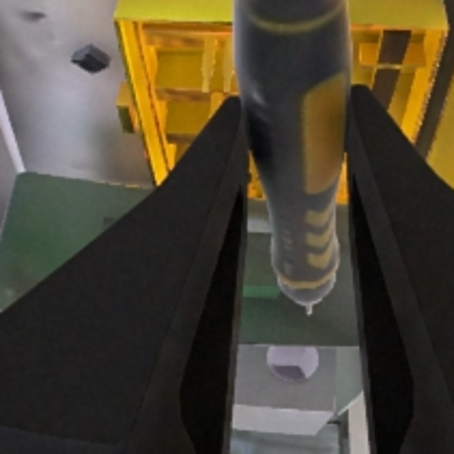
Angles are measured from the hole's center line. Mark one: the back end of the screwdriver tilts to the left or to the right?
left
